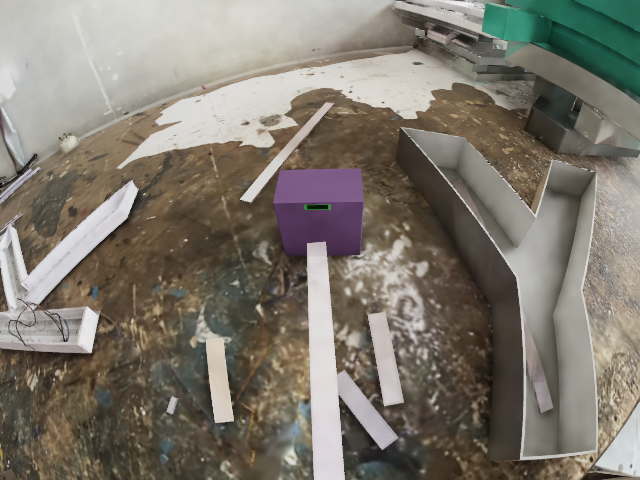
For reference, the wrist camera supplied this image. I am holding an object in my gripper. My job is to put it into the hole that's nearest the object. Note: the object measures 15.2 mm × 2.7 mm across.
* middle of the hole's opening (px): [317, 207]
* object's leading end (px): [316, 243]
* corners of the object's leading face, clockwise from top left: [307, 243], [325, 241], [325, 243], [307, 245]
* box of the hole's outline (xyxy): [306, 204, 328, 209]
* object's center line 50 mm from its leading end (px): [319, 292]
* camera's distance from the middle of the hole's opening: 24.8 cm
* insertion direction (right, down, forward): [0.04, -0.78, 0.63]
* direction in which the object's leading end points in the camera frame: [-0.04, -0.67, 0.74]
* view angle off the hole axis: 45°
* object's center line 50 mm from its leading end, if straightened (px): [313, 298]
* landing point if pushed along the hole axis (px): [317, 223]
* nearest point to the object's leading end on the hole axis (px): [316, 227]
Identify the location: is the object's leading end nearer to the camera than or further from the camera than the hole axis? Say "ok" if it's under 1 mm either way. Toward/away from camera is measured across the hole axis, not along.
further
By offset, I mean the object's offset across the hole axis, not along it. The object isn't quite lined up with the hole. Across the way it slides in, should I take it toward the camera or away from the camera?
toward
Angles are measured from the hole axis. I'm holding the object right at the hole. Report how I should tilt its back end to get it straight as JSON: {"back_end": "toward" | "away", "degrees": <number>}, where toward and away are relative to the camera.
{"back_end": "away", "degrees": 9}
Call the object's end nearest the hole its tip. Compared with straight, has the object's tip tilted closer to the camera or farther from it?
Farther from the camera.
